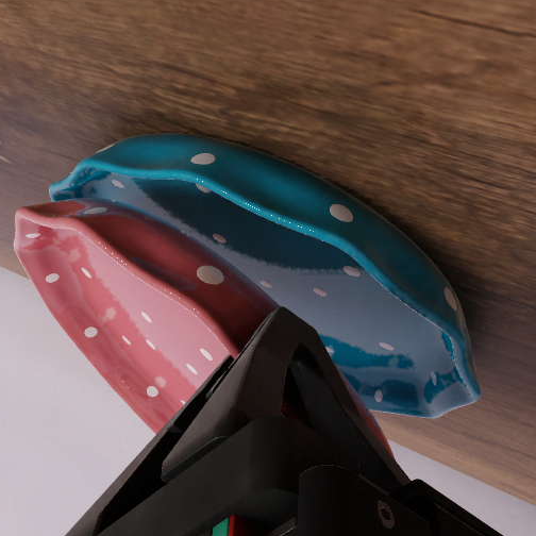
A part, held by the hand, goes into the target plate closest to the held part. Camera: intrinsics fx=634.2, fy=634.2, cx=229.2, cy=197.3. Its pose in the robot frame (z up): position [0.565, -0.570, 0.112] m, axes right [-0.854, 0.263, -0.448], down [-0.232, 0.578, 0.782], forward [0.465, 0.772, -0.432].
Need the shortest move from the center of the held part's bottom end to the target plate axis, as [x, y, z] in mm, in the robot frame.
[-0.1, 1.4, 0.0]
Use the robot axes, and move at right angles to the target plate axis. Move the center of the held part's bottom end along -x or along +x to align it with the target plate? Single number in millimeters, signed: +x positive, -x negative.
-0.1
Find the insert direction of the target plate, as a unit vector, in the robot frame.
[0.00, 0.00, -1.00]
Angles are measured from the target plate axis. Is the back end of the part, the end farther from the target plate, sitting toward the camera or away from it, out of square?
Toward the camera
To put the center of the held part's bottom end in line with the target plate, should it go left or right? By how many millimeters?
Right, 0.7 mm
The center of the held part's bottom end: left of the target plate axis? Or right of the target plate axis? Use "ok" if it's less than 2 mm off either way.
ok
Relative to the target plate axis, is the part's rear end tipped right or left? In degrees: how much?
Left, 14°
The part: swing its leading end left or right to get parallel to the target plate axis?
Left
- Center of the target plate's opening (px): (245, 306)
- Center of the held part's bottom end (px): (217, 358)
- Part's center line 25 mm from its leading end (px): (177, 403)
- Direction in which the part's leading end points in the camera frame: [0.64, -0.61, 0.47]
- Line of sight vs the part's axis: 73°
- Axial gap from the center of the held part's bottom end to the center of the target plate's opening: 26.2 mm
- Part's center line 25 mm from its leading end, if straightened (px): (189, 413)
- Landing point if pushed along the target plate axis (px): (244, 305)
